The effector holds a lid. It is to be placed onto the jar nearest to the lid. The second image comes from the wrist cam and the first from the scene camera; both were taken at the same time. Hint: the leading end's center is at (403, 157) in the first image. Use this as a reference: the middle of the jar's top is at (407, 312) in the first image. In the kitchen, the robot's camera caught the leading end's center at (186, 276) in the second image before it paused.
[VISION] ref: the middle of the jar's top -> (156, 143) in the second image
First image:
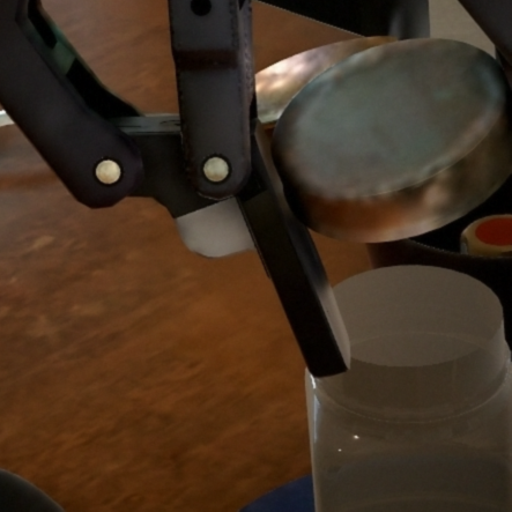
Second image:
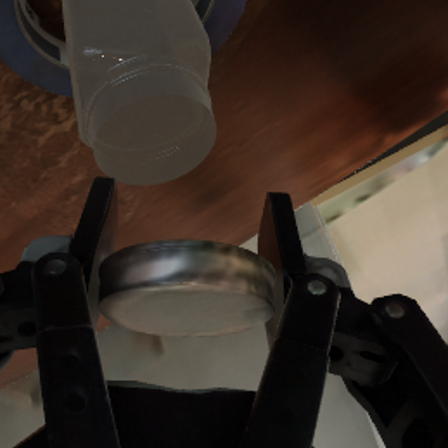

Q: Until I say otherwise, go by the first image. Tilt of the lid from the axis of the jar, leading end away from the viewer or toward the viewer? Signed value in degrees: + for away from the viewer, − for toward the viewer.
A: 10
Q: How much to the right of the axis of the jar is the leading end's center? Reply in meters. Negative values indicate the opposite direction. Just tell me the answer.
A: 0.001
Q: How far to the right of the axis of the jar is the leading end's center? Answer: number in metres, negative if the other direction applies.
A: 0.001
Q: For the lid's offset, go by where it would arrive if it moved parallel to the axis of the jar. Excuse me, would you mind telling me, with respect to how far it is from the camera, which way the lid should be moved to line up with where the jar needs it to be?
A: Farther from the camera
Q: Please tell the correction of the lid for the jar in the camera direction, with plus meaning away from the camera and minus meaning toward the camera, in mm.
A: +9 mm
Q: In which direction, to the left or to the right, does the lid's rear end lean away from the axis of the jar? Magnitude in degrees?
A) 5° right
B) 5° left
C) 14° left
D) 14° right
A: C
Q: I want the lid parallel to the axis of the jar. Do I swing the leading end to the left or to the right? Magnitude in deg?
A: Left, 14°
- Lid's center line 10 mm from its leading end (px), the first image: (387, 116)
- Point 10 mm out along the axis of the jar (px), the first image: (405, 269)
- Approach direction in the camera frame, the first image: [0.13, 0.87, 0.48]
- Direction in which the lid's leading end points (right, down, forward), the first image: [0.38, 0.74, 0.56]
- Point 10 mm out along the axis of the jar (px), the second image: (163, 169)
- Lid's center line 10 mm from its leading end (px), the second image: (185, 313)
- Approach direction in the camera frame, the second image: [-0.24, -0.78, 0.57]
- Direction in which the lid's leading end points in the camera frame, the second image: [0.03, -0.88, 0.48]
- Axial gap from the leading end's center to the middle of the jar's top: 0.039 m
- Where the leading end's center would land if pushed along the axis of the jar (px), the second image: (156, 164)
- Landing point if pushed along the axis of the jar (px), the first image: (413, 337)
